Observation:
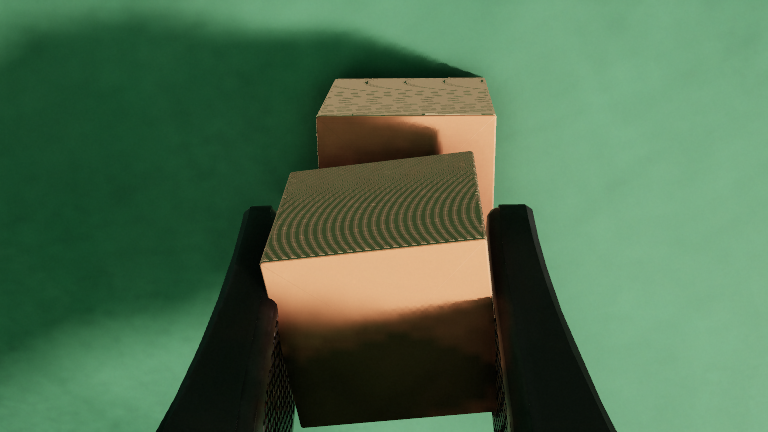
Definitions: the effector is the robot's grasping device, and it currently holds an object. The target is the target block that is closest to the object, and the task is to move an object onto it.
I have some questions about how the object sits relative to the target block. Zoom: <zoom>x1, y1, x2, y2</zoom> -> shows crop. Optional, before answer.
<zoom>170, 0, 540, 370</zoom>
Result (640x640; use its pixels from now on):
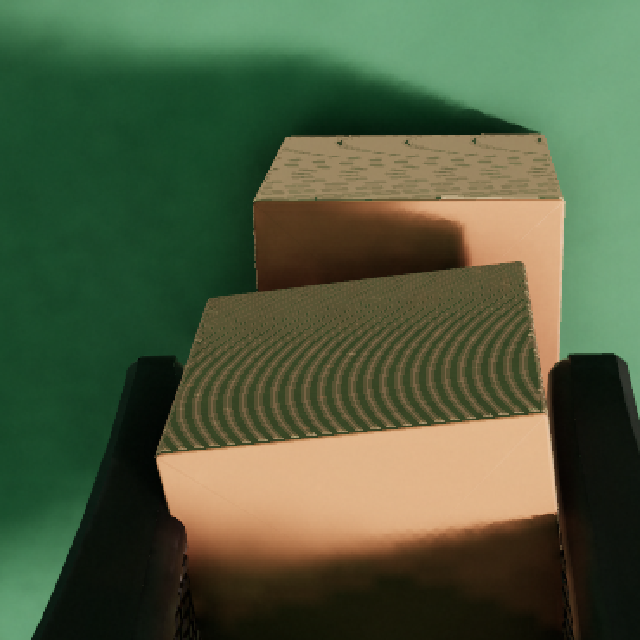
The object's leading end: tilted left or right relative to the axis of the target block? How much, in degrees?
left, 1.3°
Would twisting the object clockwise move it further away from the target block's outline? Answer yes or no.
No
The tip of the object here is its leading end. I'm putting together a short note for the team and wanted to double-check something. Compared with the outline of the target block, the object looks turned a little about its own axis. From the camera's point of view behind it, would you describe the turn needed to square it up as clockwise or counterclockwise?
Clockwise
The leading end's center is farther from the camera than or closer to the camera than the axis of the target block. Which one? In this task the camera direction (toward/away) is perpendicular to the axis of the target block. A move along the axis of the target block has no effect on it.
farther
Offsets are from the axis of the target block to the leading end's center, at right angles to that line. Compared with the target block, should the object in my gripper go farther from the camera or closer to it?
It should go closer to the camera.
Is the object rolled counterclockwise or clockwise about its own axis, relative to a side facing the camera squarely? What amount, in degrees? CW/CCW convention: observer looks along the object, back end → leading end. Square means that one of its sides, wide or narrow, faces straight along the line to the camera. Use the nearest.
counterclockwise, 10.9°
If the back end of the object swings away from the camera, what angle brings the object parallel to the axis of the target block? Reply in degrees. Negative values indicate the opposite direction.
-5.6
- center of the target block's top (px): (408, 341)
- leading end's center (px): (385, 411)
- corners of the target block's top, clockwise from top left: (249, 199), (566, 197), (557, 473), (264, 472)
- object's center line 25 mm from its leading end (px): (377, 557)
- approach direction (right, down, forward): [0.05, -0.38, 0.92]
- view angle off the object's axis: 29.4°
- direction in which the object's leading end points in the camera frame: [0.04, -0.47, 0.88]
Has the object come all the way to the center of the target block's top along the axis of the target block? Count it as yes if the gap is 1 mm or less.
no
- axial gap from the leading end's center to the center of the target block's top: 4.6 mm
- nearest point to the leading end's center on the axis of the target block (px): (407, 357)
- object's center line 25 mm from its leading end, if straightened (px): (372, 532)
